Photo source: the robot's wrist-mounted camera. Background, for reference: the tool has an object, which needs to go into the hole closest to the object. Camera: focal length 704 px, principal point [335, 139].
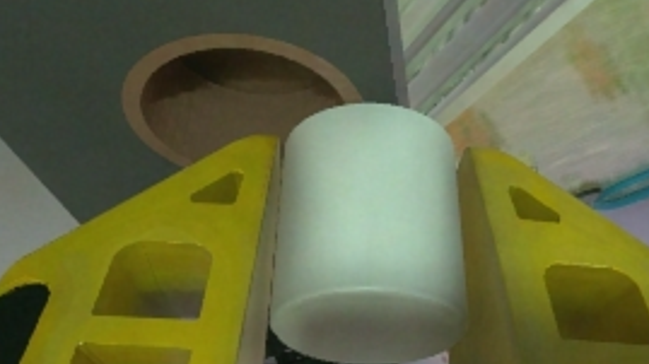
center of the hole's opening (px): [245, 119]
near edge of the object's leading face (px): [379, 103]
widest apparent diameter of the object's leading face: 170 px
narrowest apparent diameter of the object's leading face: 97 px
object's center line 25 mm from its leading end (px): [368, 326]
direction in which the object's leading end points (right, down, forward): [0.03, -0.81, 0.59]
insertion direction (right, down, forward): [0.04, -0.81, 0.58]
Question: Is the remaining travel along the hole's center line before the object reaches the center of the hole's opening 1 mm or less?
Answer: yes
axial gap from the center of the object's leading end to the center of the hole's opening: 0.7 mm
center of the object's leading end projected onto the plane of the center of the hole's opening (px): [368, 152]
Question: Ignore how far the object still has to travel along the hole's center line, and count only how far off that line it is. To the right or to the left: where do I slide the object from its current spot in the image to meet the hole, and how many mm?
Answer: To the left, 17.3 mm
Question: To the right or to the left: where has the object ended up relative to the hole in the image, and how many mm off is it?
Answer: To the right, 17.3 mm
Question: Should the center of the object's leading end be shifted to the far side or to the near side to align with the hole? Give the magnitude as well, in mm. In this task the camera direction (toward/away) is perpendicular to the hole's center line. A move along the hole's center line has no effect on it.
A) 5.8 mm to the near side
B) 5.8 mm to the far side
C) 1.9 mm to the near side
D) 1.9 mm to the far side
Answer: A
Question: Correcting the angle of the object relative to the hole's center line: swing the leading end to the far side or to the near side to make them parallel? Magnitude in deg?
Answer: near side, 1°
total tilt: 1°
